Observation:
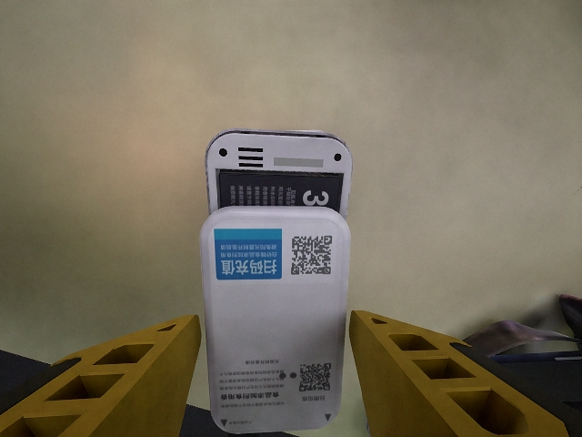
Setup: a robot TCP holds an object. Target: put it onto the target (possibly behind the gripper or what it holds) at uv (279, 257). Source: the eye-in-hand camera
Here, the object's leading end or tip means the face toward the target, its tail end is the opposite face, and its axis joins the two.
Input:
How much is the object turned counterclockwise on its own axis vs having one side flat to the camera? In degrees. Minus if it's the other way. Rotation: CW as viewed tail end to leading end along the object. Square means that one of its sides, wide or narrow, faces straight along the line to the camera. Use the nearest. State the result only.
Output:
0.9
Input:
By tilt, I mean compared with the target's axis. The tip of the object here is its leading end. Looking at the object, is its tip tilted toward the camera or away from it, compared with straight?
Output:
away
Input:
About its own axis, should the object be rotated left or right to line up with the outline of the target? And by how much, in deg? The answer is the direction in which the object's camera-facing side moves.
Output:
Right, 1.2 degrees
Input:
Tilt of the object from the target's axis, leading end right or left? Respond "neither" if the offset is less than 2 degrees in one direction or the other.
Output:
neither
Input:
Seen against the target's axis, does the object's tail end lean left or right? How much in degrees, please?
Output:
Left, 1.2 degrees
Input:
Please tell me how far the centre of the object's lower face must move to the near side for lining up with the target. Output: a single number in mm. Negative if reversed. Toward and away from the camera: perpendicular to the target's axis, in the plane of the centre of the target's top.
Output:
27.9
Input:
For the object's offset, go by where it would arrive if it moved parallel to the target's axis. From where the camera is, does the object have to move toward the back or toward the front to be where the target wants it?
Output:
front
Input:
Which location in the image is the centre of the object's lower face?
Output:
[276, 324]
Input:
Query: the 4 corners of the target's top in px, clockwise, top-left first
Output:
[217, 172], [342, 176], [325, 322], [226, 325]
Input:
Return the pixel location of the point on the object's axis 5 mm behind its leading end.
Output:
[276, 332]
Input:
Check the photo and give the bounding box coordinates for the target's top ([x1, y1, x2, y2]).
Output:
[217, 172, 342, 325]
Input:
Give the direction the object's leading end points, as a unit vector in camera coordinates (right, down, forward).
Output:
[-0.06, -0.17, 0.98]
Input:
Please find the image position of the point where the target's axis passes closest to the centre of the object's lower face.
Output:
[279, 268]
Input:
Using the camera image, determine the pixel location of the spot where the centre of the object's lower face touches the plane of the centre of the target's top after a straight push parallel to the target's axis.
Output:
[276, 310]
